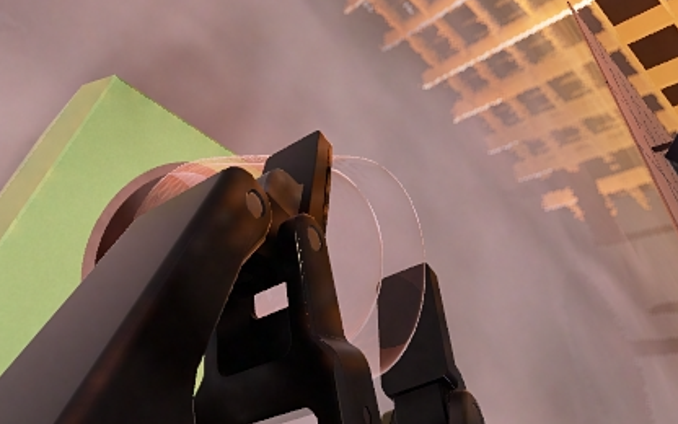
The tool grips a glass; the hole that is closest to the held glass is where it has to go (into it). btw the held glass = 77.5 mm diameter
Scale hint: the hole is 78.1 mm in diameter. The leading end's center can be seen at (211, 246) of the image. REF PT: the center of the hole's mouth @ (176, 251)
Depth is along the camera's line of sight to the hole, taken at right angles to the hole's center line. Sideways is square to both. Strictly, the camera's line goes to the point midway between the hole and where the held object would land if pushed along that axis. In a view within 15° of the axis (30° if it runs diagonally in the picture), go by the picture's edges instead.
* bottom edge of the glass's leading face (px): (180, 347)
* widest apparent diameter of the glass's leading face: 193 px
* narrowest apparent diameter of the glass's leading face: 152 px
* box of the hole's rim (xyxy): [93, 172, 239, 340]
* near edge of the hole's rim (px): (103, 231)
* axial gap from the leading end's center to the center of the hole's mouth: 35 mm
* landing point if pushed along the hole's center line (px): (173, 235)
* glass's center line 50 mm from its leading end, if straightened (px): (285, 265)

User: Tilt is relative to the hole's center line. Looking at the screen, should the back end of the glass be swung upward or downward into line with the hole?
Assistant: downward

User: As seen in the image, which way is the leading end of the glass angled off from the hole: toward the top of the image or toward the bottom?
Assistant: bottom

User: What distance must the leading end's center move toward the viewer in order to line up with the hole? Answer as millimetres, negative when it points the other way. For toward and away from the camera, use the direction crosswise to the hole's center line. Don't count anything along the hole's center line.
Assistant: -5

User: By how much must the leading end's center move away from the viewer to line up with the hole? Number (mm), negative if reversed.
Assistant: 5

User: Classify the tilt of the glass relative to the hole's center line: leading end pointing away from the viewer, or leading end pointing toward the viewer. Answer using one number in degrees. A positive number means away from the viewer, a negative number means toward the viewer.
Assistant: 5

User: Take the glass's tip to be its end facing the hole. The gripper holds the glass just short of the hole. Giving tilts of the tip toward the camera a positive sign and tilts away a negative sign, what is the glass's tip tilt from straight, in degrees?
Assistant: -5°
